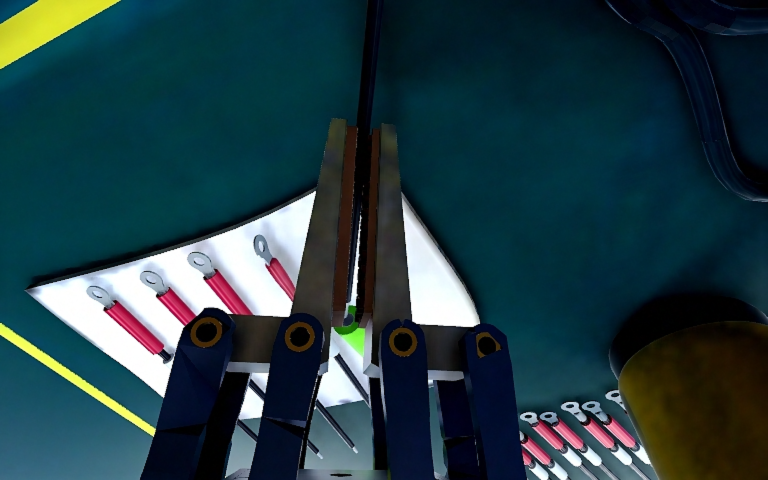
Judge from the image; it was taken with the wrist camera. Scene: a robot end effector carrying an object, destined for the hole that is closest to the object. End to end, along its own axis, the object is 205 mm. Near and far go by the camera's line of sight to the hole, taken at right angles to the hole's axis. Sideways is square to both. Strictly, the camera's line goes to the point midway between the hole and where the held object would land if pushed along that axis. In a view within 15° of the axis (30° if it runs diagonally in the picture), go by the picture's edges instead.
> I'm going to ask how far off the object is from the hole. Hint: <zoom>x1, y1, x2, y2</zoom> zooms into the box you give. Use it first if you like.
<zoom>280, 240, 380, 340</zoom>
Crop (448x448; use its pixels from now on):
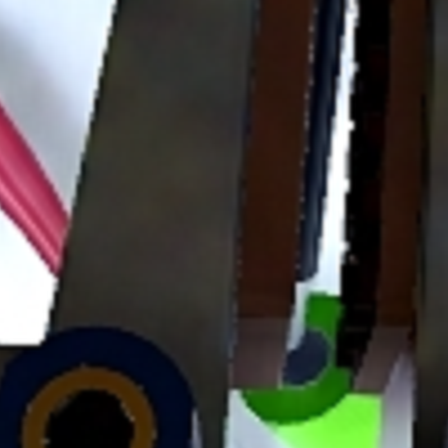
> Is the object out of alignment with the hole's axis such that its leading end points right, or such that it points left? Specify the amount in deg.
29° left
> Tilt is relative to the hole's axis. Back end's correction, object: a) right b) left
b
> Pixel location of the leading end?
(288, 340)
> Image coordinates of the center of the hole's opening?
(301, 356)
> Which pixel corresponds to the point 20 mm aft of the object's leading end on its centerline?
(304, 184)
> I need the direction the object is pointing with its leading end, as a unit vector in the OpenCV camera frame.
[-0.13, 0.78, 0.61]
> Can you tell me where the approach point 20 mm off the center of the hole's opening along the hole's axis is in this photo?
(208, 257)
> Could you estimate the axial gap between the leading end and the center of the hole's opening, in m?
0.0031
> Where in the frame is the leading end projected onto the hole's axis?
(287, 342)
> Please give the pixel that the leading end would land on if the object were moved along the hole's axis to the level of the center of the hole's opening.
(302, 355)
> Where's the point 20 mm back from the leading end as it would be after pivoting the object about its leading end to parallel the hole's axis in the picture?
(193, 238)
